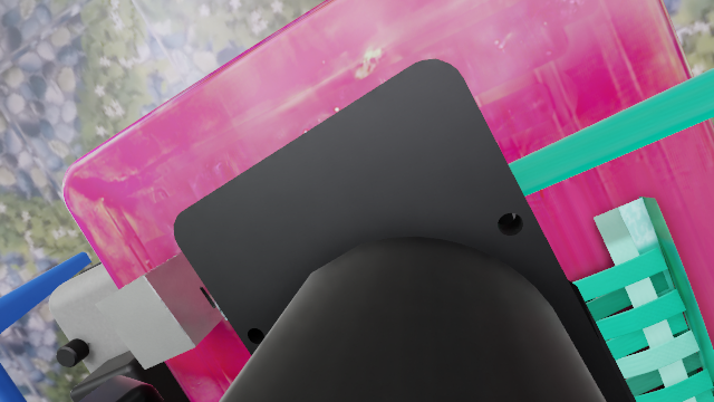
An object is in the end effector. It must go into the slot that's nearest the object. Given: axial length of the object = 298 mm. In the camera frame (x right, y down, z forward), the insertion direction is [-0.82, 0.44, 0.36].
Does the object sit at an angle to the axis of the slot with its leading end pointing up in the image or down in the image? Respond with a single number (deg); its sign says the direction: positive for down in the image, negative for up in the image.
-1
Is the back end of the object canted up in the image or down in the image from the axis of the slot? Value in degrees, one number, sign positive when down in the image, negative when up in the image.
1
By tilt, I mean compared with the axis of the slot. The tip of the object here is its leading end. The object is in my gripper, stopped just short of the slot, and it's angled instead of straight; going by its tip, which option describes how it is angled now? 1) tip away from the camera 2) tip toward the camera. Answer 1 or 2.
1
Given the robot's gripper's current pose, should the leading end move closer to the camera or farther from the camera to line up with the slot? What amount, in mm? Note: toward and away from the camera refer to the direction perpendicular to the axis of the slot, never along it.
Farther, 2.3 mm
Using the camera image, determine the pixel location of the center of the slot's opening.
(207, 297)
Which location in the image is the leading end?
(219, 310)
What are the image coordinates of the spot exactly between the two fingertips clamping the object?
(428, 217)
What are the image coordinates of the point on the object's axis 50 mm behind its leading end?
(275, 285)
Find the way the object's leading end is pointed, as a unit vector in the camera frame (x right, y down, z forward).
[-0.81, 0.41, 0.42]
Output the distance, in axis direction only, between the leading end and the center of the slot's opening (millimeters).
7.0 mm
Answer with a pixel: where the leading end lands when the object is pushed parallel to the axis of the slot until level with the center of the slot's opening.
(211, 314)
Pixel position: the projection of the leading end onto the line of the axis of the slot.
(214, 293)
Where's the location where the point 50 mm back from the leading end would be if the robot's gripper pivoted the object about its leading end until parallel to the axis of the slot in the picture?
(278, 282)
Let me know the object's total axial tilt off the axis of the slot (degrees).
4°
